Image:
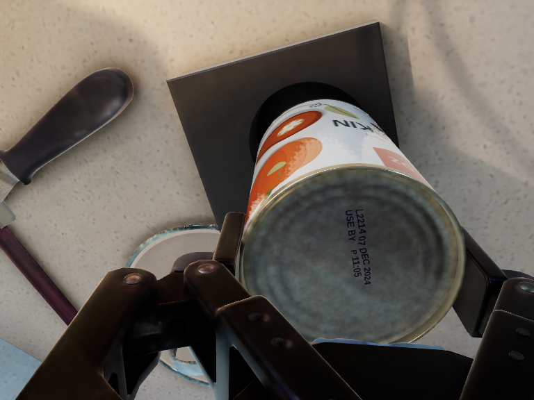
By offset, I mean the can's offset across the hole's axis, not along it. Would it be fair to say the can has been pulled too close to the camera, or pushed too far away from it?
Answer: pushed
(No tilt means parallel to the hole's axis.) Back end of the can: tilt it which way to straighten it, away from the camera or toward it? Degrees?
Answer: Away from the camera, 3°
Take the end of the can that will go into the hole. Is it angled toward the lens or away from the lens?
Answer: Away from the lens
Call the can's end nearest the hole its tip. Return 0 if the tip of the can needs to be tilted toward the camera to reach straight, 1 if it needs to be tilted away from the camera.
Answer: 0
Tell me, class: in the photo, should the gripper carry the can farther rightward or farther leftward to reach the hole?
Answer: It should carry it farther leftward.
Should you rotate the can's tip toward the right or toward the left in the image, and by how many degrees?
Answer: Toward the right, 7°
